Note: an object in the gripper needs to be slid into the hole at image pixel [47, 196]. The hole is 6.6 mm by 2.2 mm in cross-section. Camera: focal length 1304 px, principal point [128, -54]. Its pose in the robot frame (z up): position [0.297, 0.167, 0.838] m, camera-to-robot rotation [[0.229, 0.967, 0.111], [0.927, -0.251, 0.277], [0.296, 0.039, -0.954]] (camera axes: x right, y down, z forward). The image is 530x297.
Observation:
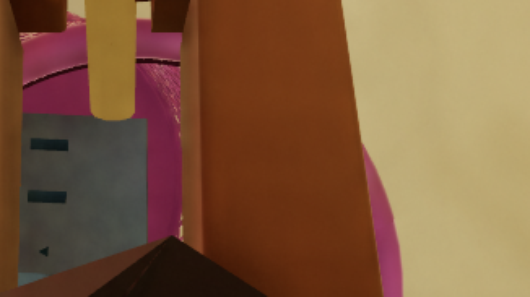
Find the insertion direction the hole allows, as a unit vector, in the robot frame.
[0.61, 0.00, -0.79]
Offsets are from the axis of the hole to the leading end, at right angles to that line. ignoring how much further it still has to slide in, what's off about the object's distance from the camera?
it's too close
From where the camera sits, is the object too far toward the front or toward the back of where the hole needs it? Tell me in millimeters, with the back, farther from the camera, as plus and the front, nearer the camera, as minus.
-10.6 mm
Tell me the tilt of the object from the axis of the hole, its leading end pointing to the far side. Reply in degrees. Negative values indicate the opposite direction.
4
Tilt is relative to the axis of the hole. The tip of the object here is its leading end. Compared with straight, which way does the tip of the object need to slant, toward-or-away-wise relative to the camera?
Toward the camera
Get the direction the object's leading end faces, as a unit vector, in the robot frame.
[0.59, 0.11, -0.80]
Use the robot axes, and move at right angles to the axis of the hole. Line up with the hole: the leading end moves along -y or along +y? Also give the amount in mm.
-y, 2.2 mm
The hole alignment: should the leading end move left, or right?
left
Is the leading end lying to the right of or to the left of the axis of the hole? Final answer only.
right
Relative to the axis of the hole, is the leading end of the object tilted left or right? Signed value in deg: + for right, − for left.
5
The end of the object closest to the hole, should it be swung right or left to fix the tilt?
It should be swung left.
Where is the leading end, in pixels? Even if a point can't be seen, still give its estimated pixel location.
[112, 116]
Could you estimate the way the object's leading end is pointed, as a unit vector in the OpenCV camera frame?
[0.00, 0.52, 0.86]
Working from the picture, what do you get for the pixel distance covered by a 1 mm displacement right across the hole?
5.9
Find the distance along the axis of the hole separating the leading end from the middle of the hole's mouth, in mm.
53.1 mm
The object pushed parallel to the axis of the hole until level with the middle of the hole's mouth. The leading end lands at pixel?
[86, 262]
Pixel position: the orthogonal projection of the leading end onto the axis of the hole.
[63, 38]
